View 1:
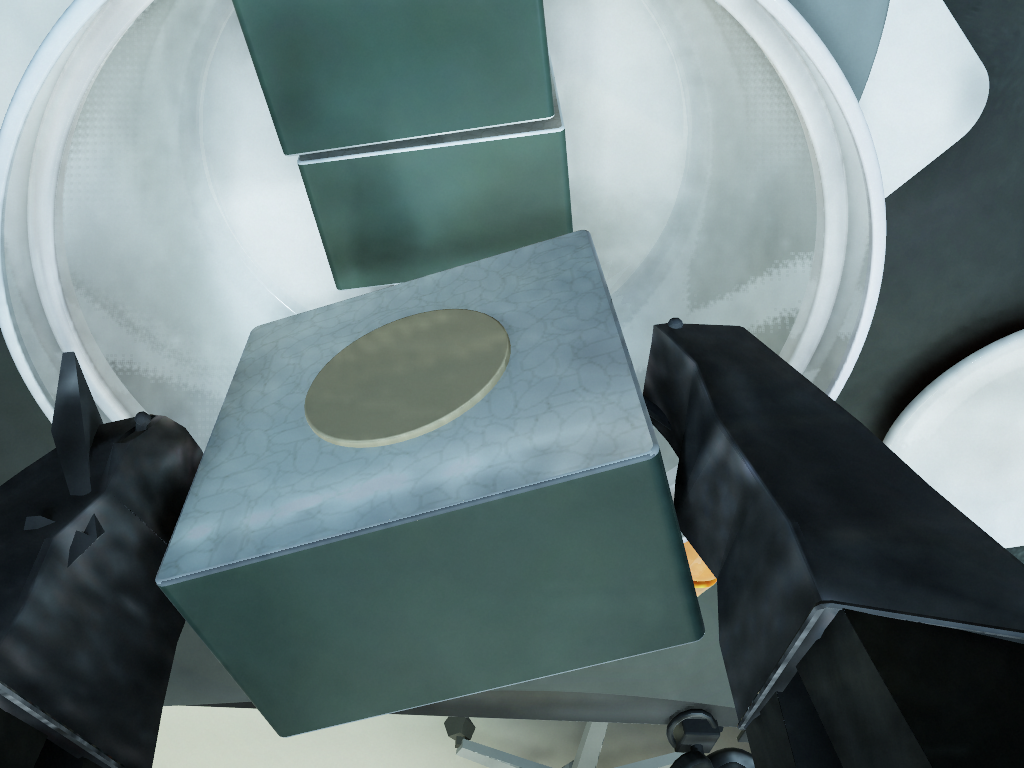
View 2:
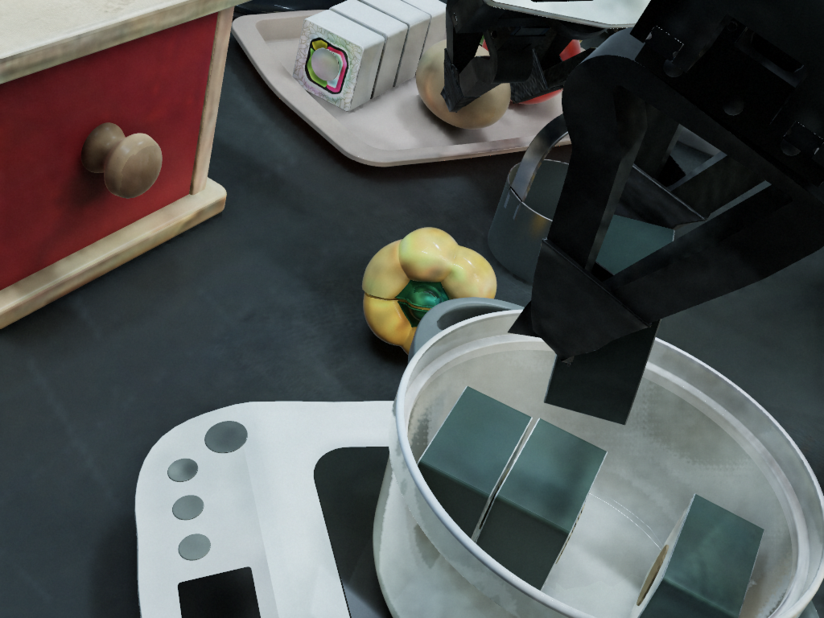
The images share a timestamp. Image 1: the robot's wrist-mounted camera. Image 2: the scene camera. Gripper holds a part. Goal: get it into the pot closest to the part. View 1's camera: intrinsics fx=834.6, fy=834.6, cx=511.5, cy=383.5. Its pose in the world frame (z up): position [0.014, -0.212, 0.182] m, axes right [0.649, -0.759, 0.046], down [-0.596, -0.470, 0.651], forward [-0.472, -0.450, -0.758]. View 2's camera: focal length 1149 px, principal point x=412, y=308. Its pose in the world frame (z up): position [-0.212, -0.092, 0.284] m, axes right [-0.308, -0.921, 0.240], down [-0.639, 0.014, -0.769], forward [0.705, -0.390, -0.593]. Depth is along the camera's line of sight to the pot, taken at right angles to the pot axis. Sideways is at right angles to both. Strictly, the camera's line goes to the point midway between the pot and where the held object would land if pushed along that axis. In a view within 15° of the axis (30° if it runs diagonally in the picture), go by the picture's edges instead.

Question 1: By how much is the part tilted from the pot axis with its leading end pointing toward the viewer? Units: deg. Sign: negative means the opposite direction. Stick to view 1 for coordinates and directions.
-6

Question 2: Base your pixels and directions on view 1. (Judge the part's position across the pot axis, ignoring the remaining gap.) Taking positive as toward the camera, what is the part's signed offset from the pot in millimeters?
+14 mm

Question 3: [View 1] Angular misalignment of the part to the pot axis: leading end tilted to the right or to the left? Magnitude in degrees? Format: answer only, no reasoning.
0°

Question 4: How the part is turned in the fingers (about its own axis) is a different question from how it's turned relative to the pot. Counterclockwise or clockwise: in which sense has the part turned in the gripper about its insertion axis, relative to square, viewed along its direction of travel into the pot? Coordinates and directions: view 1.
Counterclockwise

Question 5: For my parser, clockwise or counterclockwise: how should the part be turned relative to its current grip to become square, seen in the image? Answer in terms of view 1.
clockwise

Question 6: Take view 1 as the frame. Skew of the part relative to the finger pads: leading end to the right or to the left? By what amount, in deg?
right, 1°
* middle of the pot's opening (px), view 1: x=452, y=348
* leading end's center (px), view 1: x=447, y=356
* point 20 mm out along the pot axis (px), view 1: x=451, y=452
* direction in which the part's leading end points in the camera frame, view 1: [-0.06, -0.57, 0.82]
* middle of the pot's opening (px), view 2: x=614, y=453
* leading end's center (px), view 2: x=592, y=373
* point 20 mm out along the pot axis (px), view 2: x=642, y=397
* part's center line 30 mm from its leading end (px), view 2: x=622, y=273
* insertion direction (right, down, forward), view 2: [-0.24, 0.77, 0.59]
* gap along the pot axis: 19 mm
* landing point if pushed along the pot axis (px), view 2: x=568, y=425
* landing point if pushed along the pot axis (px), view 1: x=449, y=263
